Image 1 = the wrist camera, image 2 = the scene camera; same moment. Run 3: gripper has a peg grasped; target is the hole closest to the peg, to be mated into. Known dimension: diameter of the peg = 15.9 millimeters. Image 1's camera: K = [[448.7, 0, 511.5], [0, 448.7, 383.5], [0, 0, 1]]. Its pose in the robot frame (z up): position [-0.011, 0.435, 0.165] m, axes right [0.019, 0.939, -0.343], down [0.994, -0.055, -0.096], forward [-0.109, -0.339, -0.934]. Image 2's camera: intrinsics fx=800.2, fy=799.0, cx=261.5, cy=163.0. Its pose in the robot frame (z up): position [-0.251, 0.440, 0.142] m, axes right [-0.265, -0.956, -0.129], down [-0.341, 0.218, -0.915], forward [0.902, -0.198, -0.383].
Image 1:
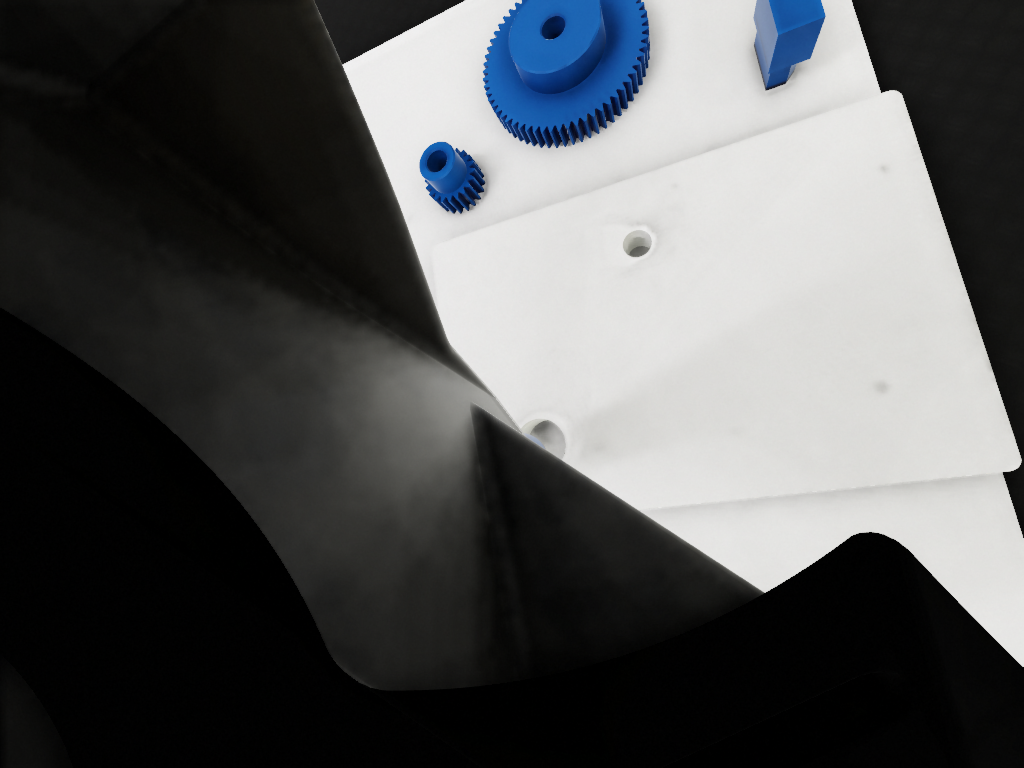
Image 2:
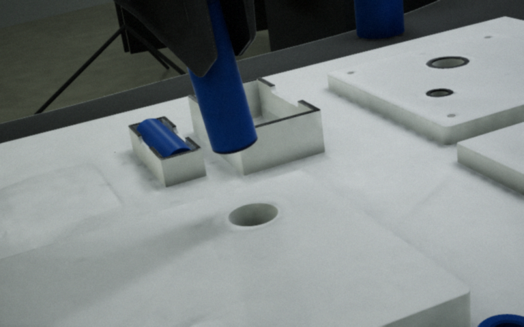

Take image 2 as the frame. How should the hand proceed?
Swing the peg's rear end 7° right, pivoting on its leading end. Shift the peg 2.5 mm right and 3.5 mm toward the camera. Then guide it straight in.
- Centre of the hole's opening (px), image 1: [540, 444]
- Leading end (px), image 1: [521, 461]
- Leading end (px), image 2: [235, 144]
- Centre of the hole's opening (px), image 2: [253, 214]
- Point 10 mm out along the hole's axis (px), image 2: [249, 188]
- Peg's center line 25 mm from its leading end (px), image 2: [215, 75]
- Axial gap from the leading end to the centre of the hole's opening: 25.1 mm
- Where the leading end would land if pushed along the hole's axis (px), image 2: [245, 210]
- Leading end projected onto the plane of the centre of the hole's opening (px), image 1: [545, 456]
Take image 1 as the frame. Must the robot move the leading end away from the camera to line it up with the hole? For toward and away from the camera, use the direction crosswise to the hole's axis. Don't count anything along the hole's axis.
Yes
